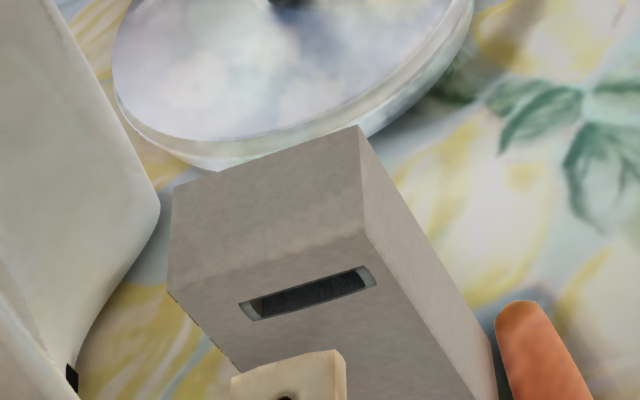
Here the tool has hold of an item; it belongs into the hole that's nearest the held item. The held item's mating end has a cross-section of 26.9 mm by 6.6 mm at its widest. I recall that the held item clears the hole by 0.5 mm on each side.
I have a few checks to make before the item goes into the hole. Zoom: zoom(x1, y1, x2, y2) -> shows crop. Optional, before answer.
zoom(140, 140, 400, 400)
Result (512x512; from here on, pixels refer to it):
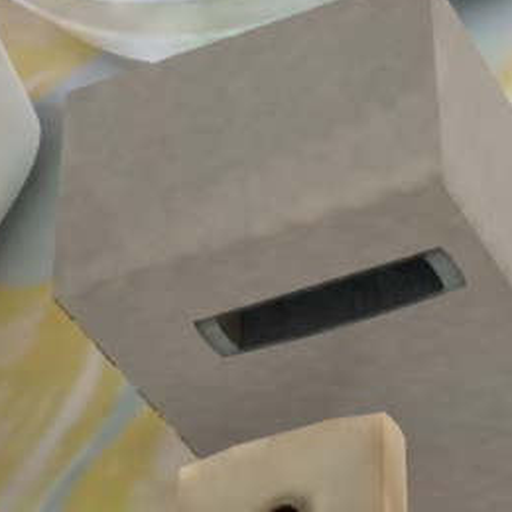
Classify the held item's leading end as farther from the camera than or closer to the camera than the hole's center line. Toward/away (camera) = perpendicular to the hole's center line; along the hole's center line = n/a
closer
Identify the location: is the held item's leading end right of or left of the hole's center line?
left
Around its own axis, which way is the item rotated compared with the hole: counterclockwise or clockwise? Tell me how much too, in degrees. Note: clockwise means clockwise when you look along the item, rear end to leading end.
1 degree counterclockwise
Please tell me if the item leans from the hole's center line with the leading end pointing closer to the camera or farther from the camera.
farther
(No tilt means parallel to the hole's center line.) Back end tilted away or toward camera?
toward
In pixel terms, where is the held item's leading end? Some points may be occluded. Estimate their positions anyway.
(290, 443)
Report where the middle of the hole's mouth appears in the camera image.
(330, 305)
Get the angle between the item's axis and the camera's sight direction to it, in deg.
54
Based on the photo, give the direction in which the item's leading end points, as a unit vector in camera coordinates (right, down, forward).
[0.00, -0.72, 0.69]
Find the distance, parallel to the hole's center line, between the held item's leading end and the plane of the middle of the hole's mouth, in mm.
20.1 mm
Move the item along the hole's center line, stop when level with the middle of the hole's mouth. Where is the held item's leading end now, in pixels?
(288, 303)
